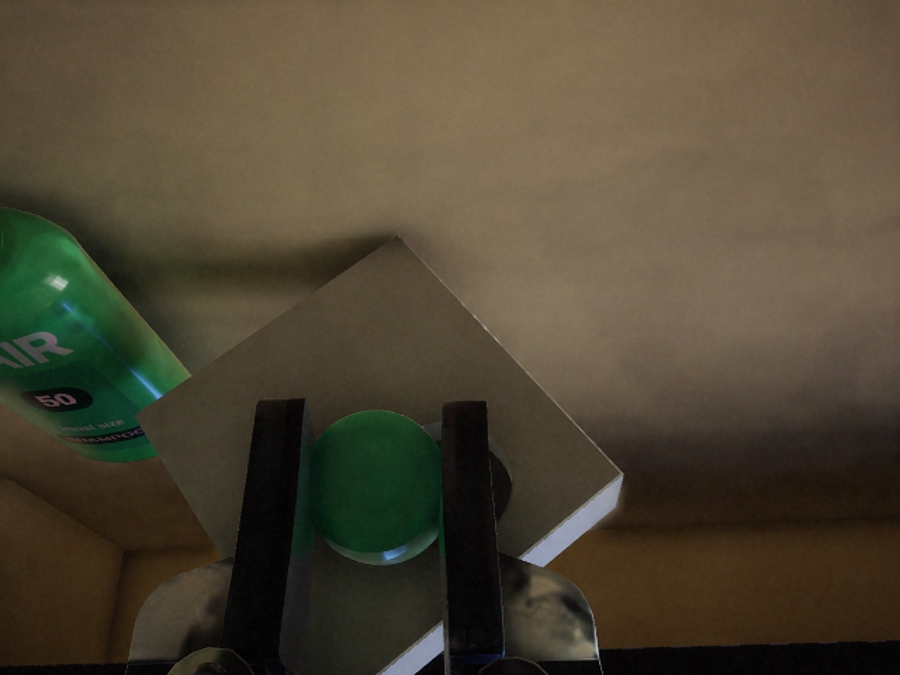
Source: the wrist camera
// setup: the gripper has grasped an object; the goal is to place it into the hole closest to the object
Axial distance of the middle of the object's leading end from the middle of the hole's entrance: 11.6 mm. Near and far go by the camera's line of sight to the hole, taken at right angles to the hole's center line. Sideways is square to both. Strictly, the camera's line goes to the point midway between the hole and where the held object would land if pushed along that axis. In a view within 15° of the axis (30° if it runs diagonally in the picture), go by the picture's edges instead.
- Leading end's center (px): (382, 494)
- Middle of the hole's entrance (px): (445, 481)
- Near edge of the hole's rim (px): (473, 541)
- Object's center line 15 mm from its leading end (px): (372, 477)
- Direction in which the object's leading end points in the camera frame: [0.02, 0.35, 0.94]
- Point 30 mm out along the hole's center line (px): (424, 419)
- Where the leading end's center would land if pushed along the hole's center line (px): (393, 513)
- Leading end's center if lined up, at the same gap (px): (438, 460)
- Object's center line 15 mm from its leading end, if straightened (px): (365, 465)

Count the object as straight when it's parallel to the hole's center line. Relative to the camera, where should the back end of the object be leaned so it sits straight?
Away from the camera

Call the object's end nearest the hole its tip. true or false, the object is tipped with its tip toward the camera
false

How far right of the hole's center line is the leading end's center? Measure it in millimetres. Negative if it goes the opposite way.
-11

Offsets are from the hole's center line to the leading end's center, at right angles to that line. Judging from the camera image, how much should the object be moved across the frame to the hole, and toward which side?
11 mm toward the right

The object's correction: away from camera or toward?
Away from the camera.

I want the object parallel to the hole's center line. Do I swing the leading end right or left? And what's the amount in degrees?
Right, 1 degree

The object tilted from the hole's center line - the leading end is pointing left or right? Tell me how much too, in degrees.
Left, 1 degree
